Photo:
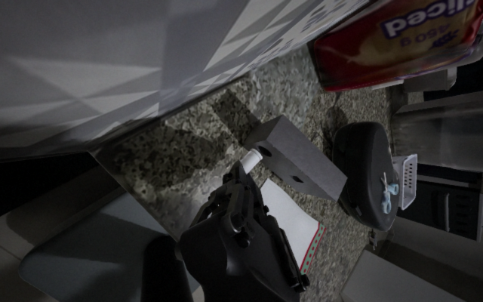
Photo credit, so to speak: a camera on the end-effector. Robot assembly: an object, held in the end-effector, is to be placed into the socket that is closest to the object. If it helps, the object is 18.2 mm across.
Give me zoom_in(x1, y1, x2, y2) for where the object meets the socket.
zoom_in(220, 120, 320, 220)
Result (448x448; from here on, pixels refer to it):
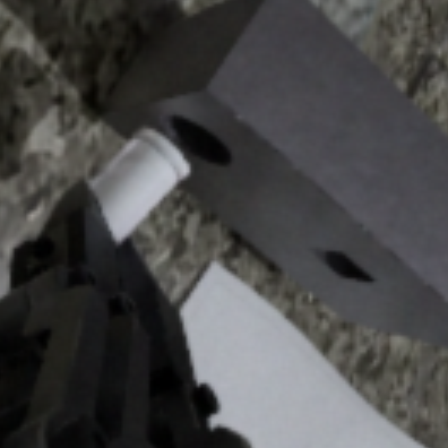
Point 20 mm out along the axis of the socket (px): (157, 198)
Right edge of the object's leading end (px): (189, 171)
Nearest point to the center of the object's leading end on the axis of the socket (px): (183, 159)
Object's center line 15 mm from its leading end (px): (128, 187)
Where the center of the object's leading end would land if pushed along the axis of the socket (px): (177, 130)
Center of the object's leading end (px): (165, 149)

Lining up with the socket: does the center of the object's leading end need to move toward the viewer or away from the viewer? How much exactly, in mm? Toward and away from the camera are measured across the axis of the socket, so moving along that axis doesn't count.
Can't tell exactly from this view: somewhere between 6.0 mm toward and 7.0 mm away. A closer look or another angle would help.
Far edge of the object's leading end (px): (161, 156)

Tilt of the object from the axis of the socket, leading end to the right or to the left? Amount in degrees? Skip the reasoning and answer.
10° right
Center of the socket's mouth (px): (195, 140)
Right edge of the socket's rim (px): (231, 163)

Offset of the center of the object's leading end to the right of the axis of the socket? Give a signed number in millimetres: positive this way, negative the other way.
-5.6

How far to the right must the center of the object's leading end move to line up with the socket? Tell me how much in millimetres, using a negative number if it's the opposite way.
5.6
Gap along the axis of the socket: 6.6 mm
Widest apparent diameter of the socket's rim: 83 px
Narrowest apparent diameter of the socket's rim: 28 px
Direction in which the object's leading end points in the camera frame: [0.69, -0.70, 0.20]
